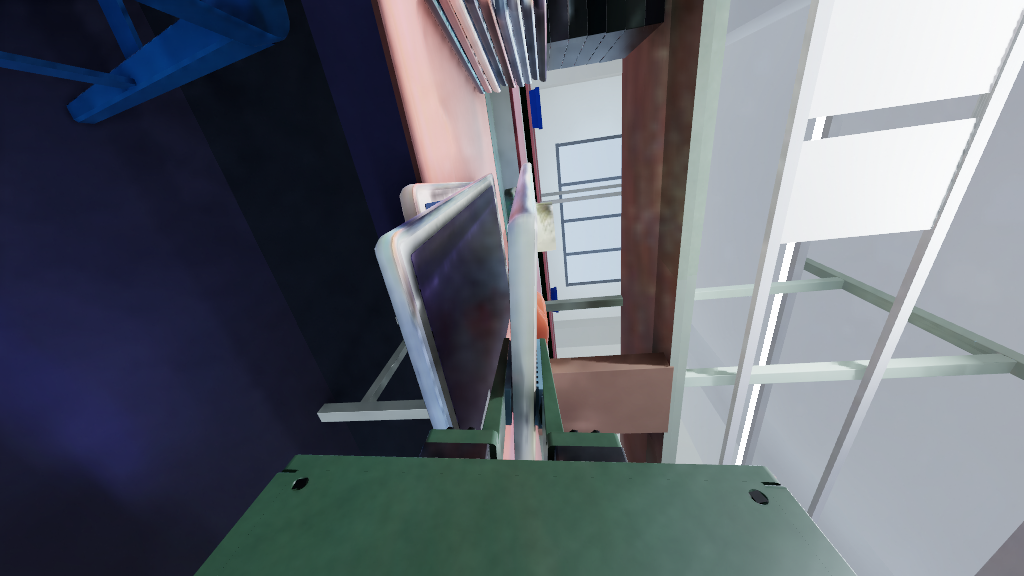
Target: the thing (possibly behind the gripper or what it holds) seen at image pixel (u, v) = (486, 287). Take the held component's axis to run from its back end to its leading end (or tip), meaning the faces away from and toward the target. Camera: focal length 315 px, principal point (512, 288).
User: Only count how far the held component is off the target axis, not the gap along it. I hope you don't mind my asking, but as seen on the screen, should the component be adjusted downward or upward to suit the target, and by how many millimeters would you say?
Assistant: Downward, 2.0 mm

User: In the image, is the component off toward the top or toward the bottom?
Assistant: Top

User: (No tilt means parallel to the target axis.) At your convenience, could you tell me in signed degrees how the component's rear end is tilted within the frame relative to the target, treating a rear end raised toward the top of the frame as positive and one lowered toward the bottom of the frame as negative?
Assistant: -5°

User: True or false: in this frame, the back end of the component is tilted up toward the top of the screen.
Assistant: False

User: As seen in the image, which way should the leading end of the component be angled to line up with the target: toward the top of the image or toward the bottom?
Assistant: bottom

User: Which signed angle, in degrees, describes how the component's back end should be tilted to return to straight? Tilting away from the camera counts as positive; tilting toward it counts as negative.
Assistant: -5°

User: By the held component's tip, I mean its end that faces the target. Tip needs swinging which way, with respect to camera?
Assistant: Away from the camera.

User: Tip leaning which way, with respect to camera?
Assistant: Toward the camera.
